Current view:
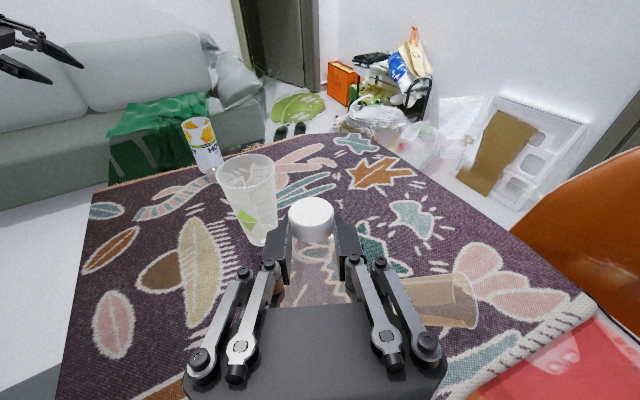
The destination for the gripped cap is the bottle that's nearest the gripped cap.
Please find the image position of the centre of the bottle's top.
(312, 242)
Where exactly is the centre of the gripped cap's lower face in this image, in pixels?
(312, 226)
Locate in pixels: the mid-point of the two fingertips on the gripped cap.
(311, 212)
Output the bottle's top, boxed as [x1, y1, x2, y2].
[289, 224, 336, 262]
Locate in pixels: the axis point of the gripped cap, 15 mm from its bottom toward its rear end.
(311, 211)
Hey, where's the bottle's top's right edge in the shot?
(336, 240)
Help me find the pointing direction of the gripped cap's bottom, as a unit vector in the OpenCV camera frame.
[0.04, 0.76, 0.65]
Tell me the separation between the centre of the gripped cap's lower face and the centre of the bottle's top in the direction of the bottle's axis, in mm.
19.5 mm
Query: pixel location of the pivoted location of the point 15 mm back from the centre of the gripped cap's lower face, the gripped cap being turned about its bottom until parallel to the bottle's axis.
(311, 211)
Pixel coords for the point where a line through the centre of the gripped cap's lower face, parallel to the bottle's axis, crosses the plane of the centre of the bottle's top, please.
(313, 242)
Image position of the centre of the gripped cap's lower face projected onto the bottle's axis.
(311, 225)
